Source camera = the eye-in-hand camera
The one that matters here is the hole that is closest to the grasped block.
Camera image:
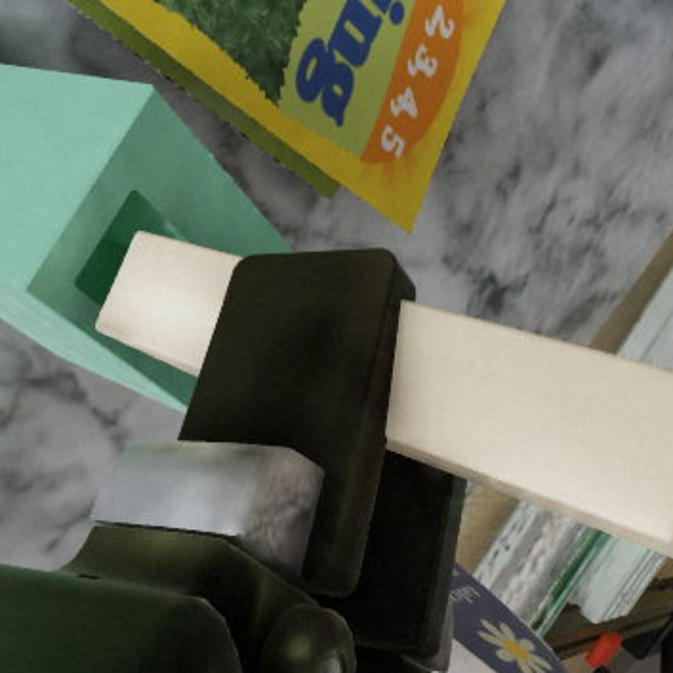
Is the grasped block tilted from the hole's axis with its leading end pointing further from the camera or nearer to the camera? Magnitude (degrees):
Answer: 1 degree nearer
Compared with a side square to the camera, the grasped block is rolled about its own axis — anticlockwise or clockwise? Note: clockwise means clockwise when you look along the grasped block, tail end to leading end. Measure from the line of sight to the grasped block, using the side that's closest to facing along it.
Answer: Clockwise
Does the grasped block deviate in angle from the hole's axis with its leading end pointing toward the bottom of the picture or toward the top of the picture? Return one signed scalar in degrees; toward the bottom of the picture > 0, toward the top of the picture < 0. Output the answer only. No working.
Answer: 1
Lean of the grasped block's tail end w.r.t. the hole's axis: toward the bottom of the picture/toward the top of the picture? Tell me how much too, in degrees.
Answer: 1 degree up
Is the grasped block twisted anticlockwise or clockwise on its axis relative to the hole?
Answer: Anticlockwise
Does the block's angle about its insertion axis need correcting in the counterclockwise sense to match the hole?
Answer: No.
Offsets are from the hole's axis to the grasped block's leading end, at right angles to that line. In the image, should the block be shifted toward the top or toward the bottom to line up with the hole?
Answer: Toward the top
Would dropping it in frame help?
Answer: No
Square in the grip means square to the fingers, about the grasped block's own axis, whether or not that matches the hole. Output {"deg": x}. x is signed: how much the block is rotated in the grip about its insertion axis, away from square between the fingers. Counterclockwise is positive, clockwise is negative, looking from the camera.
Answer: {"deg": 11}
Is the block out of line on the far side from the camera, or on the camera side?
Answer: On the camera side, 2.0 mm.
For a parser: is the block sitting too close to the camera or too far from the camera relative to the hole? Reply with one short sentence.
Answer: It is too close to the camera.
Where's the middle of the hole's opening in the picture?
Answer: (155, 280)
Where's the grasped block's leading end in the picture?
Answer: (167, 307)
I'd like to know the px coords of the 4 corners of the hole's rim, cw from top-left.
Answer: (133, 187), (225, 277), (174, 363), (72, 284)
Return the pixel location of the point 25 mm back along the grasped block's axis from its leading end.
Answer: (300, 350)
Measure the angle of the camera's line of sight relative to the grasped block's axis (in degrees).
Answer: 47
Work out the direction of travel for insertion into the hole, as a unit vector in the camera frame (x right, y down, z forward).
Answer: [-0.76, -0.25, 0.59]
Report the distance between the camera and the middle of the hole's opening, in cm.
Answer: 13.9 cm
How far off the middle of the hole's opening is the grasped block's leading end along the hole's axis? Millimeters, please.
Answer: 6.4 mm
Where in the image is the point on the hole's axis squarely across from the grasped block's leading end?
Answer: (183, 290)
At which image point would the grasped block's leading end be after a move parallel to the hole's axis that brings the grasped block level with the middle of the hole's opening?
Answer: (139, 297)
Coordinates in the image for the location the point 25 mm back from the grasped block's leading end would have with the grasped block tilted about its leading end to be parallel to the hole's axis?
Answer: (297, 353)
